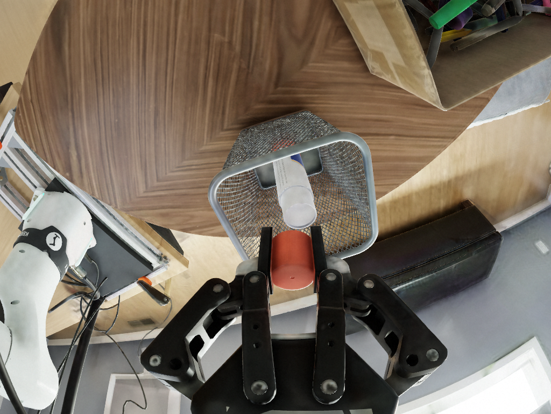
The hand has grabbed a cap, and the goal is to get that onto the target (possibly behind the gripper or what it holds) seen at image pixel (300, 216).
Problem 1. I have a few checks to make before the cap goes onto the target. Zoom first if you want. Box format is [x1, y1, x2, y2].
[230, 180, 350, 300]
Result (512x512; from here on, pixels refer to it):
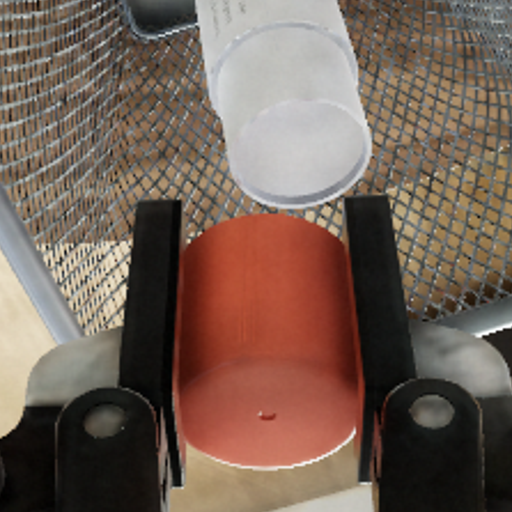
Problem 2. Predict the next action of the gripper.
Swing the cap's tail end 6.5° right, pivoting on its leading end. Move the cap 9.1 mm right and 4.5 mm toward the camera. Then push it straight on.
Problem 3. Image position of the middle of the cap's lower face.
[265, 277]
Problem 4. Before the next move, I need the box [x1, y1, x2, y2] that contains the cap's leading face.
[176, 212, 355, 336]
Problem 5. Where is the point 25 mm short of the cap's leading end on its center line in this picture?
[267, 411]
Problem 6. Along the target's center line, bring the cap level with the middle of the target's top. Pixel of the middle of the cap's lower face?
[249, 187]
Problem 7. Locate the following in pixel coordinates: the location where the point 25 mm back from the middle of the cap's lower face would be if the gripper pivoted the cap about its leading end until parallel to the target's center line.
[289, 410]
